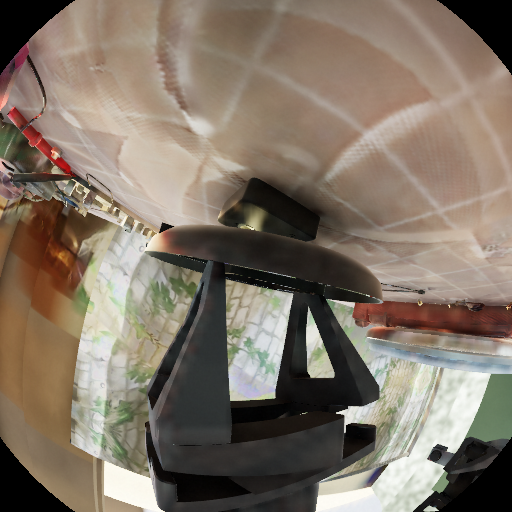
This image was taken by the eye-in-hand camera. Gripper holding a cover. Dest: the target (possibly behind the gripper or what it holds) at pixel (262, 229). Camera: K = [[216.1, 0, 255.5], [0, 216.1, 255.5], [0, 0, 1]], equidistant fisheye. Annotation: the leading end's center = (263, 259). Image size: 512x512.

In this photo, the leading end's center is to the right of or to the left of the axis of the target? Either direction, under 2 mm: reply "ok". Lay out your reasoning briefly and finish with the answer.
Leading end at (263, 259), target at (262, 229)
Gap along the axis ≈ 15.8 mm
Pushed straight on, it lands at (271, 233)
Its miss has a component of 9.8 px to the right
Scale that way ≈ 1.74 px/mm
Offset = 9.8 / 1.74 = 5.6 mm
=> right

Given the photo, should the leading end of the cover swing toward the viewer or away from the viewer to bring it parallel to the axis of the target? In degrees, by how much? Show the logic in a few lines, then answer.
If it were straight, the cover would be seen about 76° from end-on
It's seen about 81° from end-on
Its back end leans 81 - 76 = 5° away from the viewer, so its leading end points toward the viewer
=> away, 5°
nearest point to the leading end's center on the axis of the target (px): (253, 255)
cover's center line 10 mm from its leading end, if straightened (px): (257, 275)
